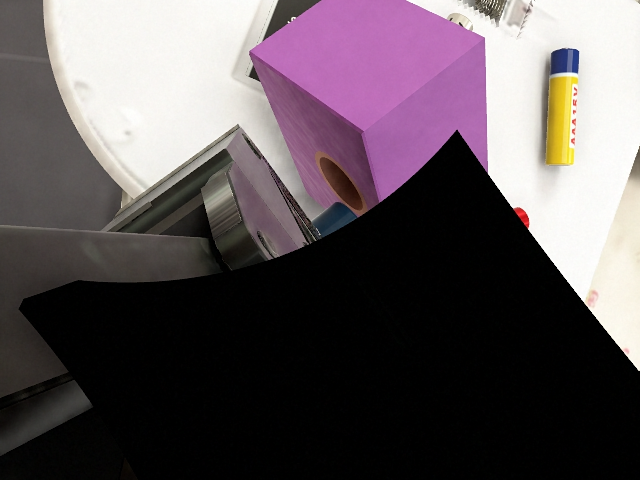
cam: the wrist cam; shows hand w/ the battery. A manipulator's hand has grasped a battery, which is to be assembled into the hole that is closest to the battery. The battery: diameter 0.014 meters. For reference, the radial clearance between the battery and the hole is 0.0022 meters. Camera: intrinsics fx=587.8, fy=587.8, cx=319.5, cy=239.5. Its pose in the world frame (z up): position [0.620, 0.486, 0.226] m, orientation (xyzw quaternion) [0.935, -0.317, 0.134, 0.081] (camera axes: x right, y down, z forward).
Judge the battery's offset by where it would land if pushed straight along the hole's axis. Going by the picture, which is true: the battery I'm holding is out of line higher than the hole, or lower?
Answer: lower
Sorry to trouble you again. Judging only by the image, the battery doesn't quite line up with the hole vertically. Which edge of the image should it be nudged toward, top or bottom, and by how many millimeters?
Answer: Top, 10.0 mm
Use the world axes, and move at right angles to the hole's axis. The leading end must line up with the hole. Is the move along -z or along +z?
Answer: -z
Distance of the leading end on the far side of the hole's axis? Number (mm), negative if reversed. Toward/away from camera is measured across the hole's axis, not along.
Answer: -7.5
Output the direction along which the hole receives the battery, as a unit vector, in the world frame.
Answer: [1.00, 0.00, 0.00]
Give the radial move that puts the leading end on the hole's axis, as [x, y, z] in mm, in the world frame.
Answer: [0.0, 8.1, -9.5]
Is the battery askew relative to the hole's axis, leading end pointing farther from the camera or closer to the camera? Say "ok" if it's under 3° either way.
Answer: ok
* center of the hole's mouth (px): x=340, y=184
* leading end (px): x=353, y=221
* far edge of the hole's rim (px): x=334, y=190
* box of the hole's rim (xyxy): [319, 157, 362, 210]
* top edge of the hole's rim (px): x=320, y=158
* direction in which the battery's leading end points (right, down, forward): [0.77, -0.60, 0.20]
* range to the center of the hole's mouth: 16.5 cm
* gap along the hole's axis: 5.9 mm
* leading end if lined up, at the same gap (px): x=324, y=196
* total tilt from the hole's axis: 1°
